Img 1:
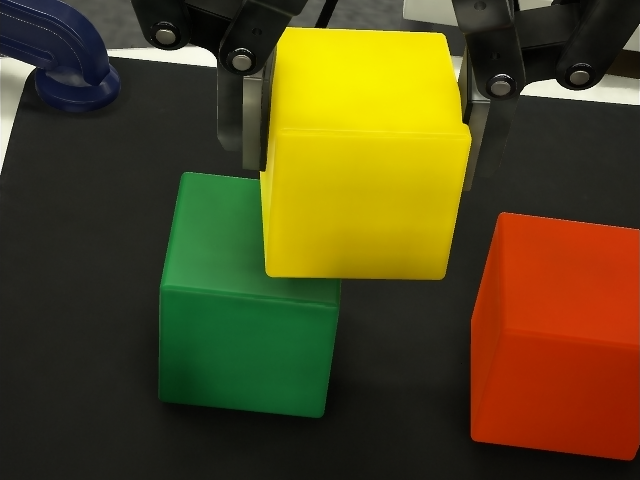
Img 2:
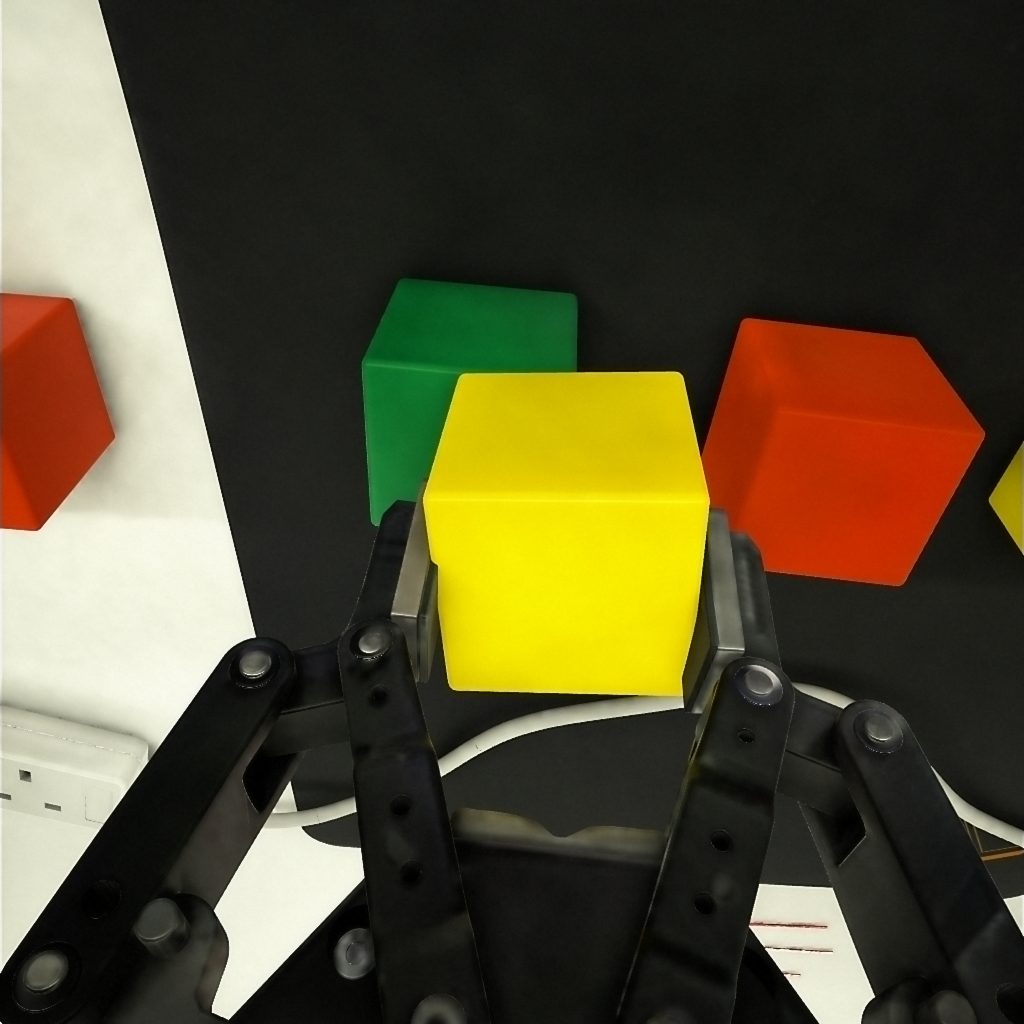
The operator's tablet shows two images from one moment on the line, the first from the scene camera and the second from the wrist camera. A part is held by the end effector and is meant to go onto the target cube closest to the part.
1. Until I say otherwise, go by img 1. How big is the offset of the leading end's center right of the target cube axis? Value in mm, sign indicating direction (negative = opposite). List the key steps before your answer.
Leading end at (348, 222), target cube at (257, 235)
Gap along the axis ≈ 4.4 mm
Pushed straight on, it lands at (346, 233)
Its miss has a component of 88.5 px right
Scale that way ≈ 3.48 px/mm
Offset = 88.5 / 3.48 = 25.4 mm
Answer: 25.4
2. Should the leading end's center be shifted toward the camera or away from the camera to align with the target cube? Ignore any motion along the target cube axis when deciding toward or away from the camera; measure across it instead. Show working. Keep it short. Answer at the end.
Img 1: leading end at (348, 222), target cube at (257, 235)
Img 2: leading end at (570, 465), target cube at (465, 460)
Let g be the gap along the axis, d the offset away from img 1's camera, and s the offset to the right in img 1
s ≈ 25.4 mm
In img 1 it looks 5.8 mm out along the axis: 0.72 g + 0.69 d - 0.03 s = 5.8
In img 2 it looks -3.8 mm out along the axis: 0.58 g - 0.81 d - 0.09 s = -3.8
Solving: g = 4.3 mm, d = 5.0 mm
Answer: toward
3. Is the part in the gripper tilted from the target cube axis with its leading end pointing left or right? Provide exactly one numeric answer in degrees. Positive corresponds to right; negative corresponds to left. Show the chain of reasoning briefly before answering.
Leading end at (348, 222)
30 mm back along its center line: (358, 138)
If it were straight, that would be at (360, 142)
The difference has a component of 1.7 px left
At about 3.68 px/mm, that's 1.7 / 3.68 = 0.5 mm
Its tail end leans asin(0.5 / 30) = 1° that way, so its leading end points right
Answer: 1
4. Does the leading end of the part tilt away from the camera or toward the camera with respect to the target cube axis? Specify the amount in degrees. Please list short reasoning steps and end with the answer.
Leading end at (348, 222)
30 mm back along its center line: (358, 138)
If it were straight, that would be at (360, 142)
The difference has a component of 3.8 px away from the camera
At about 2.36 px/mm, that's 3.8 / 2.36 = 1.6 mm
Its tail end leans asin(1.6 / 30) = 3° that way, so its leading end points toward the camera
Answer: toward, 3°
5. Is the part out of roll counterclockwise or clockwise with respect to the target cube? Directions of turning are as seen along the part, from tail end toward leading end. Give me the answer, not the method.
counterclockwise
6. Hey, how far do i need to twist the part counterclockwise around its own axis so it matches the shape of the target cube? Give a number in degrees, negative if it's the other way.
-7
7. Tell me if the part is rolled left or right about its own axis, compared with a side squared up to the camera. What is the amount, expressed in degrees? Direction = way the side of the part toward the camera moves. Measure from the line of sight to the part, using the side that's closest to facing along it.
right, 10°
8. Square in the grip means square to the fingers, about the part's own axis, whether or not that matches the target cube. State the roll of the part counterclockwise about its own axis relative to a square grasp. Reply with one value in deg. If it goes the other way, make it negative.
7
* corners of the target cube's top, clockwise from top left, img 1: (181, 168), (347, 186), (339, 307), (158, 288)
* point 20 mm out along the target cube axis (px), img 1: (261, 183)
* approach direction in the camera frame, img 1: [-0.09, 0.71, 0.69]
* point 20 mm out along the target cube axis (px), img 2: (455, 511)
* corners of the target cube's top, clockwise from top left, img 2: (359, 361), (577, 380), (555, 545), (369, 528)
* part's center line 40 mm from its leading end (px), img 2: (567, 572)
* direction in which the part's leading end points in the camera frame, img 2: [0.08, -0.58, 0.81]
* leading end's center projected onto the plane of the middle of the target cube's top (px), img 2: (570, 454)
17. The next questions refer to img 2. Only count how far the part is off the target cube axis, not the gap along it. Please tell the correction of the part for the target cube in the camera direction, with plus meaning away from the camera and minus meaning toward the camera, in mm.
+5.0 mm
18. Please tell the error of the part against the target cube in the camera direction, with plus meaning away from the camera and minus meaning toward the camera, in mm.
-5.0 mm
